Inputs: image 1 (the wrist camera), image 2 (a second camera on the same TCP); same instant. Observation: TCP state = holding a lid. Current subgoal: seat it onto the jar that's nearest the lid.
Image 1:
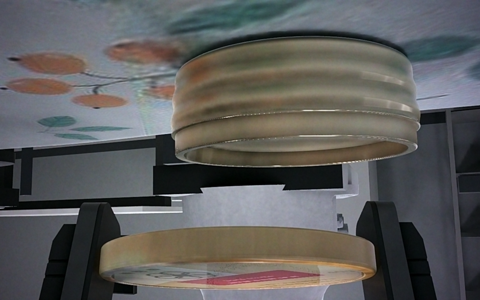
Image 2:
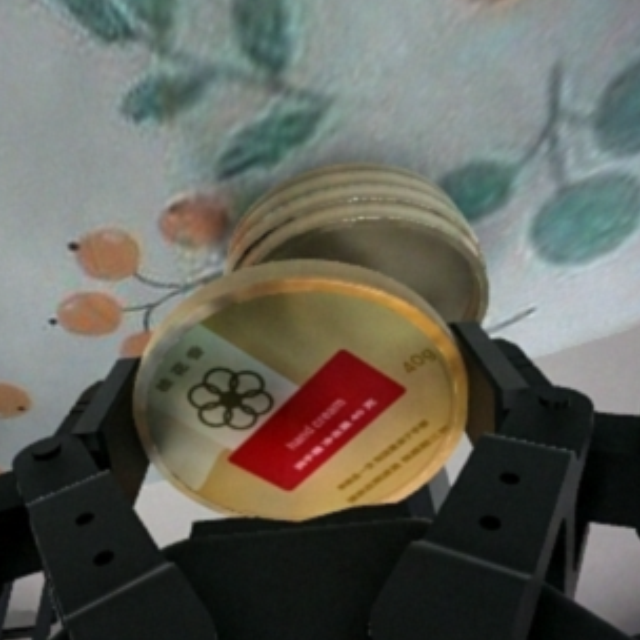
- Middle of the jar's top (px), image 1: (293, 155)
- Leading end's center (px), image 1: (237, 252)
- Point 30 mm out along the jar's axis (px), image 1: (296, 255)
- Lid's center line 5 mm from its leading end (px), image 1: (238, 270)
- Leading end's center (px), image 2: (300, 398)
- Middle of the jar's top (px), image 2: (357, 320)
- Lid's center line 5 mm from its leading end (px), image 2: (301, 413)
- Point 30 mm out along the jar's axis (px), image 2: (376, 414)
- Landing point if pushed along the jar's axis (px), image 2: (291, 310)
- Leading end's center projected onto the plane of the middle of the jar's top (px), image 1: (235, 153)
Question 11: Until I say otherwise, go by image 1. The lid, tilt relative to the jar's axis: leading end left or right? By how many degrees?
0.0°
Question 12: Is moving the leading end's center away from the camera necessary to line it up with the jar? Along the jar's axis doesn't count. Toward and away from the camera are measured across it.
Yes
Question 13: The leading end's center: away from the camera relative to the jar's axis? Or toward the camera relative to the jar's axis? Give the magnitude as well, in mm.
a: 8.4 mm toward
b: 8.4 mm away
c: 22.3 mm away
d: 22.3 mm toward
a
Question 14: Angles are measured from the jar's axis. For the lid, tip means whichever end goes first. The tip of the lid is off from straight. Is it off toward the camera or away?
away
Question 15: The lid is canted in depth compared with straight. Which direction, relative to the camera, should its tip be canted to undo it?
Toward the camera
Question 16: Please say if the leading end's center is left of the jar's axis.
Yes
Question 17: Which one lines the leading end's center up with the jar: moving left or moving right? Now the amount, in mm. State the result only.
Right, 17.0 mm
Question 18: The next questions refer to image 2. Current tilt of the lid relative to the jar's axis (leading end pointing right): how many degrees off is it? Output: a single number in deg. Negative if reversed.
+0.1
